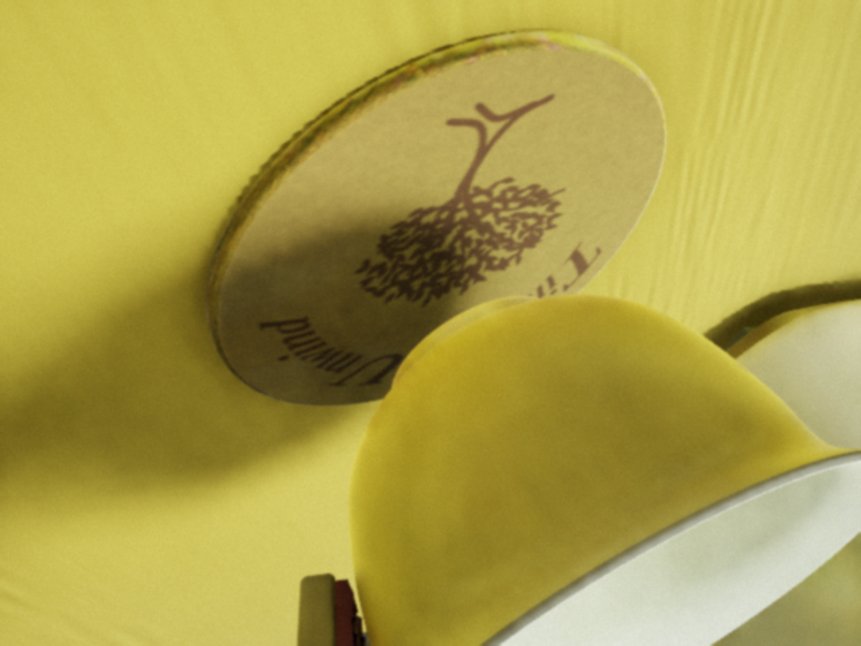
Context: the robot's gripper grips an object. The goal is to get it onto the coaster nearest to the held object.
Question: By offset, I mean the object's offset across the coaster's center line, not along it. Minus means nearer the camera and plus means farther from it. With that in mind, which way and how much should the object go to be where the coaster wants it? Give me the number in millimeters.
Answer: +5 mm
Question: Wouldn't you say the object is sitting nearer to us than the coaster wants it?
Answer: Yes
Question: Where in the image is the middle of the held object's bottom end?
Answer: (474, 358)
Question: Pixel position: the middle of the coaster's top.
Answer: (453, 253)
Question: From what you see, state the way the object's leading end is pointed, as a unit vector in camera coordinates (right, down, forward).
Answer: [-0.44, -0.74, 0.51]
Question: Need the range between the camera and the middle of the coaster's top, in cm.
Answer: 19.7 cm
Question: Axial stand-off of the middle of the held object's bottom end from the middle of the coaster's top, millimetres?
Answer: 24 mm
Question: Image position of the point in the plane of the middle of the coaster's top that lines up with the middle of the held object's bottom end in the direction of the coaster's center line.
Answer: (415, 261)
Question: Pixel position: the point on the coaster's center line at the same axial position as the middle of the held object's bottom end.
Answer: (513, 348)
